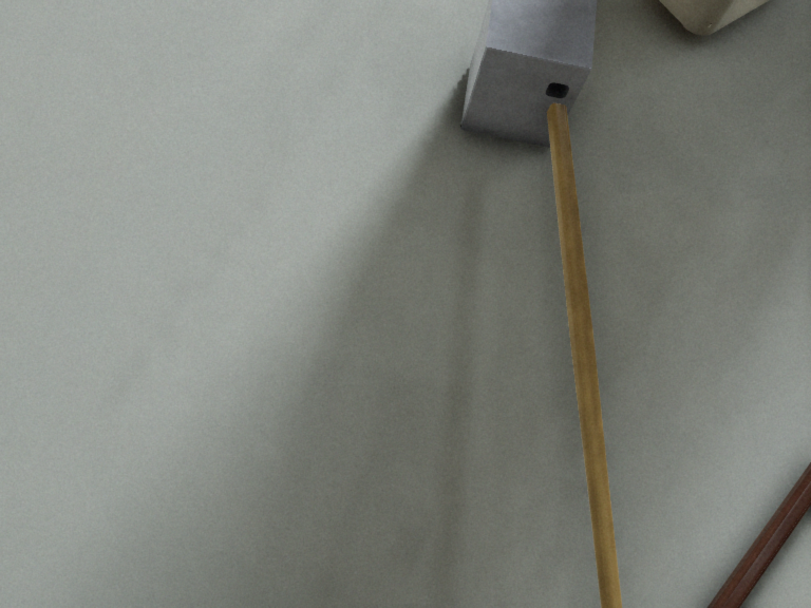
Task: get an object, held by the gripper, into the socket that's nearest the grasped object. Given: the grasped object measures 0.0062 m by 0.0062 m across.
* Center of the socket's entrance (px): [557, 90]
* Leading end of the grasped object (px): [556, 108]
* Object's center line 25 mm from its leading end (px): [562, 162]
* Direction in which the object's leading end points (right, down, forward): [0.01, -0.88, 0.48]
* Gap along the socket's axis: 8.5 mm
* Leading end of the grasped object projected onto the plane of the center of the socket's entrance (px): [558, 89]
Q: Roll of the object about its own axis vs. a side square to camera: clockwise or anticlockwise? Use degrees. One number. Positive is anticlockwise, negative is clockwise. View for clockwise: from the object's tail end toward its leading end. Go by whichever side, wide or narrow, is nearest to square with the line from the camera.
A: -26
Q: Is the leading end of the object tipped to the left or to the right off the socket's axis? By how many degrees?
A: Left, 9°
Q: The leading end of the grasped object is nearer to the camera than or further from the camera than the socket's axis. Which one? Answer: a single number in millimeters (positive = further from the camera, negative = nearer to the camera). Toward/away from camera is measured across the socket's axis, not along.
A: -0.5
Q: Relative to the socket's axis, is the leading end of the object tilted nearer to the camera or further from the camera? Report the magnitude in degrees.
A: Further, 4°
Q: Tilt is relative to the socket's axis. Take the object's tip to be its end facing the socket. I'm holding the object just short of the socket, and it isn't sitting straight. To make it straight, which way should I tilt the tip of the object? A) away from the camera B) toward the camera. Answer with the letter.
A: B
